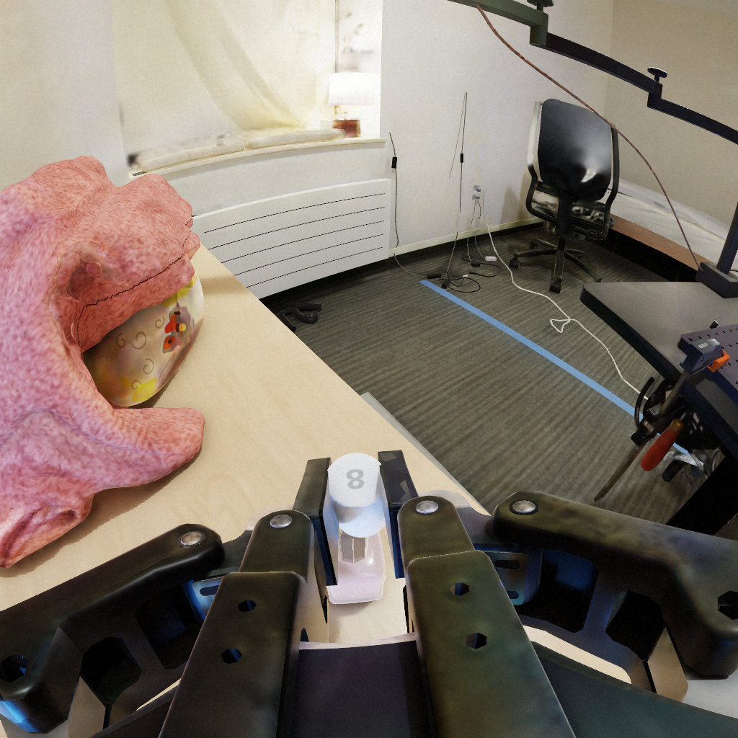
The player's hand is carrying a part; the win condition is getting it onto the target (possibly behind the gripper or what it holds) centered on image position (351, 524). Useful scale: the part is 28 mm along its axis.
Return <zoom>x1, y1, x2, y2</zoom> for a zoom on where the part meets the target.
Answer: <zoom>260, 410, 430, 580</zoom>
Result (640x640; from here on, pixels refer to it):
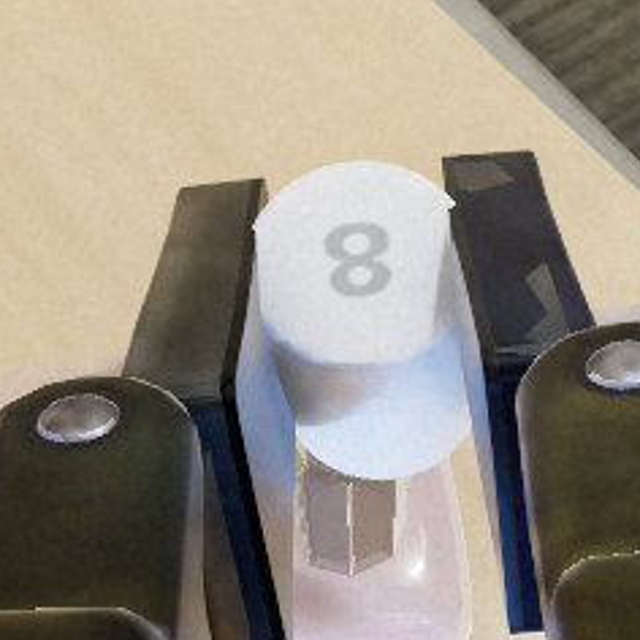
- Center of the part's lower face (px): (382, 386)
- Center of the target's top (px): (341, 429)
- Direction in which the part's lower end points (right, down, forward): [0.05, 0.66, 0.75]
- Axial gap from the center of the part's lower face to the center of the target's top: 16.3 mm
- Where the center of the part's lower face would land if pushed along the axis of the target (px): (382, 464)
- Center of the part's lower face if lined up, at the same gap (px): (337, 348)

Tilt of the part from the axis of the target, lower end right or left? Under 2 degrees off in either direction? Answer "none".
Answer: Right

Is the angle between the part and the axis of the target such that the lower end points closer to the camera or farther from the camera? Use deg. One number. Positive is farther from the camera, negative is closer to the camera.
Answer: 9

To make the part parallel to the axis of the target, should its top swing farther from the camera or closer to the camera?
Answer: Farther

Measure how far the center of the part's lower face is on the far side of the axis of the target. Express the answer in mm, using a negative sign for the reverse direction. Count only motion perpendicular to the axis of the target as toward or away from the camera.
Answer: -4.1

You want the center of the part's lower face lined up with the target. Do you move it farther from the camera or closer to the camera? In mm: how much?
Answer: Farther, 4.1 mm

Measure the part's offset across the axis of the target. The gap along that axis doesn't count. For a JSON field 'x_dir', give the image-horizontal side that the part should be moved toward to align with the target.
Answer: left
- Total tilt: 10 degrees
